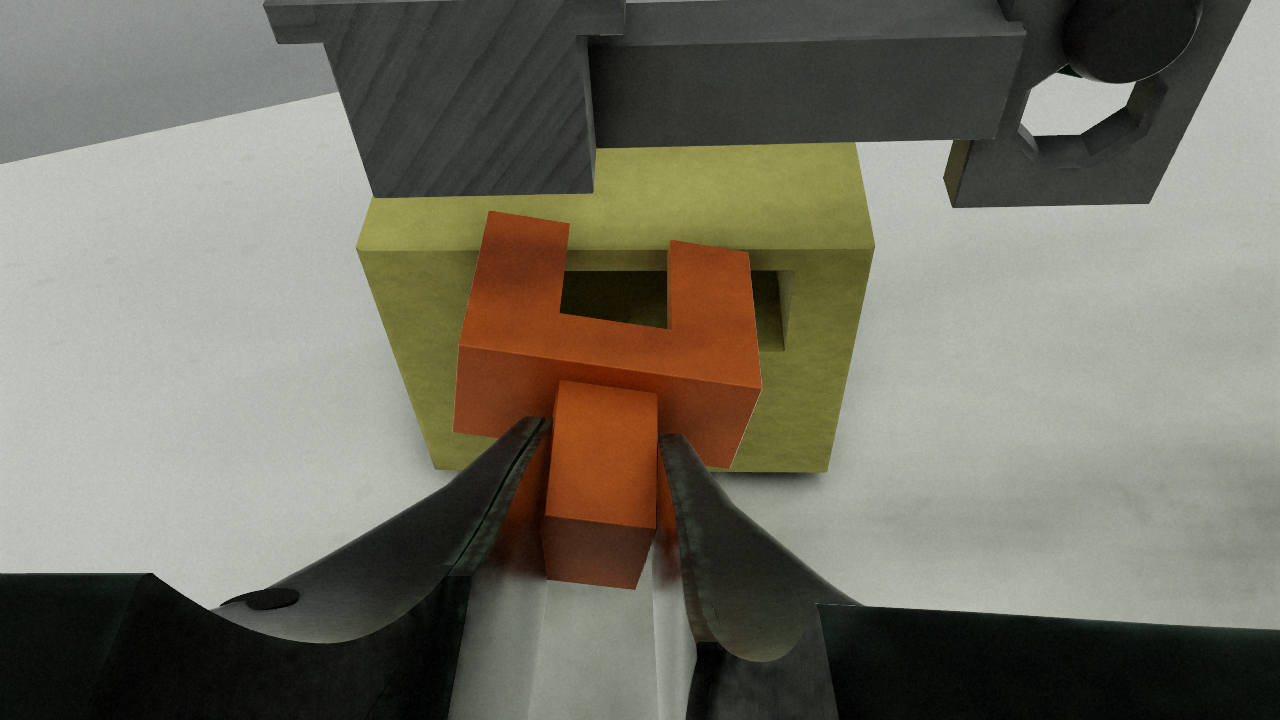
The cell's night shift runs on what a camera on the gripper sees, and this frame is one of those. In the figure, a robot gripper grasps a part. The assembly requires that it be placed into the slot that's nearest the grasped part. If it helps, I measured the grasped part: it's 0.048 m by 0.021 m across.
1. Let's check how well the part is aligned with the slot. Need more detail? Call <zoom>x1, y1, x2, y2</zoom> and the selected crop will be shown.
<zoom>230, 0, 940, 710</zoom>
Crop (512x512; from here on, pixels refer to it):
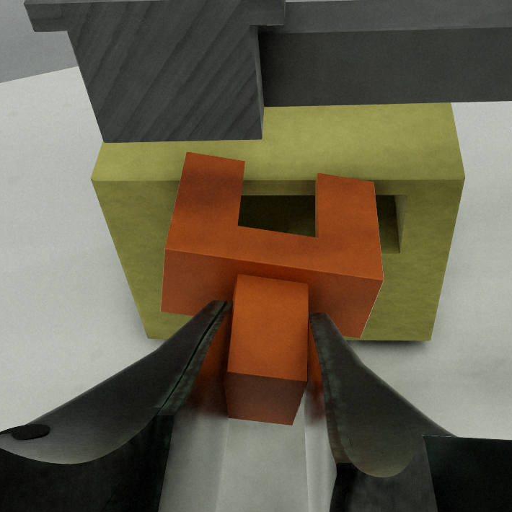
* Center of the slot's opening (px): [313, 225]
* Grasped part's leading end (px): [275, 197]
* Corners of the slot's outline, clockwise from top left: [219, 195], [407, 194], [399, 253], [229, 253]
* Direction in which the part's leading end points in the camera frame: [0.02, -0.70, 0.71]
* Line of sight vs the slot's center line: 47°
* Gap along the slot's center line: 6.0 mm
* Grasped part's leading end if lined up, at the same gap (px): [313, 241]
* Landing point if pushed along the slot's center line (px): [276, 182]
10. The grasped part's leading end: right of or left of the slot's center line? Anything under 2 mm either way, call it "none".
Left
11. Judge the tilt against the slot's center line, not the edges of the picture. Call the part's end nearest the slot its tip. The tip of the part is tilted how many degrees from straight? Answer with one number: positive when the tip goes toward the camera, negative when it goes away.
-5°
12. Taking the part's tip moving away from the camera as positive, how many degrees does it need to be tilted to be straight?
-5°
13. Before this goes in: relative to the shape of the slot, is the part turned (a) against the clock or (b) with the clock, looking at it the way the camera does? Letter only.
b
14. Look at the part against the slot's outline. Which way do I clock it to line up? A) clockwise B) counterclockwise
B
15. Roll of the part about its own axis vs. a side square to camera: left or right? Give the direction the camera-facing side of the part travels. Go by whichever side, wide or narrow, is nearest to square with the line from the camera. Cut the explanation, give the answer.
Right
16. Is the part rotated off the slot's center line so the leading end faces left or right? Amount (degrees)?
Left, 1°
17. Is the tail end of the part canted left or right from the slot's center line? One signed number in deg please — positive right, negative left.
1
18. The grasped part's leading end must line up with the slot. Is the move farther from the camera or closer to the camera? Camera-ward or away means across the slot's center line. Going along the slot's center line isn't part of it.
Farther
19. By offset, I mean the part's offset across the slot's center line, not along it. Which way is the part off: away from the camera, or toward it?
toward
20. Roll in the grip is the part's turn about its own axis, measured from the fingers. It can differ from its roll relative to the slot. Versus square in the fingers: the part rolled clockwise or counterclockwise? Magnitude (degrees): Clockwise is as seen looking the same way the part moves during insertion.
Clockwise, 10°
